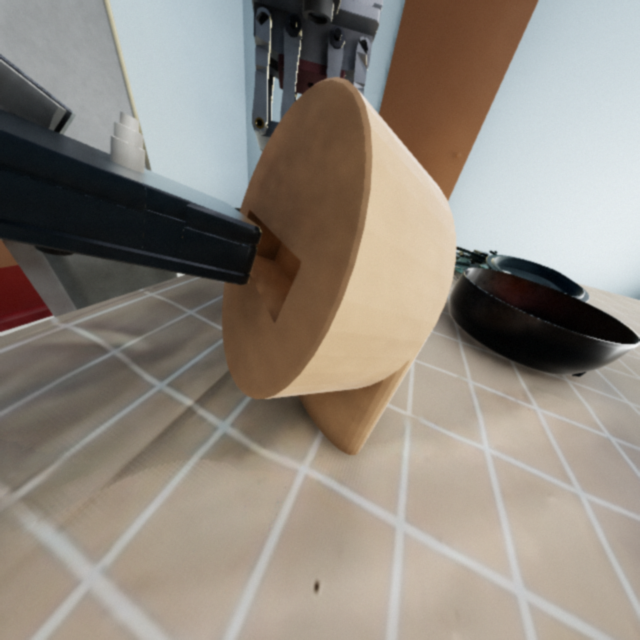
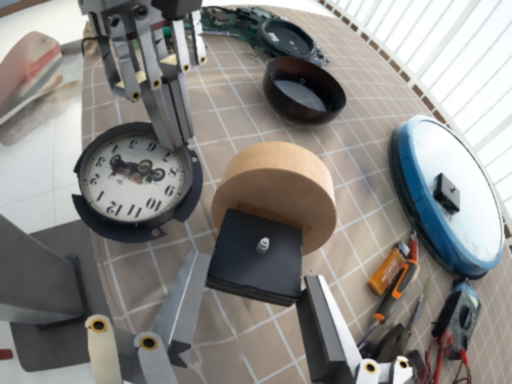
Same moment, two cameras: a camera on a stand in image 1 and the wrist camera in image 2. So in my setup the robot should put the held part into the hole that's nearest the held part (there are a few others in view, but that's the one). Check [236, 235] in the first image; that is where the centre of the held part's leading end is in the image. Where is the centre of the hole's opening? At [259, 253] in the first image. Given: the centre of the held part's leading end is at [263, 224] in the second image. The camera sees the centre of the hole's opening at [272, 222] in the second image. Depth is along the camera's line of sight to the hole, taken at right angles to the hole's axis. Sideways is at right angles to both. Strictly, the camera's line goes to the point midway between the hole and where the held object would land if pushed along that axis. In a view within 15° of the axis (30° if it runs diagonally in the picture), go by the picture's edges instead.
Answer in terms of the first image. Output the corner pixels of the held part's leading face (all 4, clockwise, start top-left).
[227, 202], [266, 230], [250, 287], [220, 237]

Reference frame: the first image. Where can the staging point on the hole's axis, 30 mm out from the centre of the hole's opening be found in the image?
[146, 215]

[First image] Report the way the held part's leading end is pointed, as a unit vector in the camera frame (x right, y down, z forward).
[0.79, 0.09, 0.61]

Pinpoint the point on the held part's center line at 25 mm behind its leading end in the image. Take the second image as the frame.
[258, 252]

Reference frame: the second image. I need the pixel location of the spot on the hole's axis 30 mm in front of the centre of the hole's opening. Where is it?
[268, 253]

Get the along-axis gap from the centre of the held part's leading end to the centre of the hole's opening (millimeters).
6.9

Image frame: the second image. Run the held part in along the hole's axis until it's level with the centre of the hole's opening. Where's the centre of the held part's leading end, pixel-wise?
[264, 217]

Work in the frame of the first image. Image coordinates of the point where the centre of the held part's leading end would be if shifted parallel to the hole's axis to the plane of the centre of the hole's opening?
[255, 242]

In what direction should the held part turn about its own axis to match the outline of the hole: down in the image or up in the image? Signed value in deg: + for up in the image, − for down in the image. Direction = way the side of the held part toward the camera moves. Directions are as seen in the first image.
-4

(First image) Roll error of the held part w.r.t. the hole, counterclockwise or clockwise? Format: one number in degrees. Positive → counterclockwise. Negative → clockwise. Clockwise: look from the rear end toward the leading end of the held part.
4

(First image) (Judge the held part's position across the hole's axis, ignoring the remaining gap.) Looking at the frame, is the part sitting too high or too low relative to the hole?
Too high

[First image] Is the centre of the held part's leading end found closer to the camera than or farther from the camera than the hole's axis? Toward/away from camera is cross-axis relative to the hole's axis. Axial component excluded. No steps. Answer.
Farther

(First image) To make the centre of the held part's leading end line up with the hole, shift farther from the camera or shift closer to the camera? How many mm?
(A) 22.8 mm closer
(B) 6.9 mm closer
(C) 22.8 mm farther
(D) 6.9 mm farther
B

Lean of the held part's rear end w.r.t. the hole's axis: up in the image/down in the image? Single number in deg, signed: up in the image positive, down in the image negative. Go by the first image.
-2

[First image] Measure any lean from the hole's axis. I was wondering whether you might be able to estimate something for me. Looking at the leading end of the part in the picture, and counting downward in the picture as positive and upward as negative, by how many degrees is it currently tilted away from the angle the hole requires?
-2°
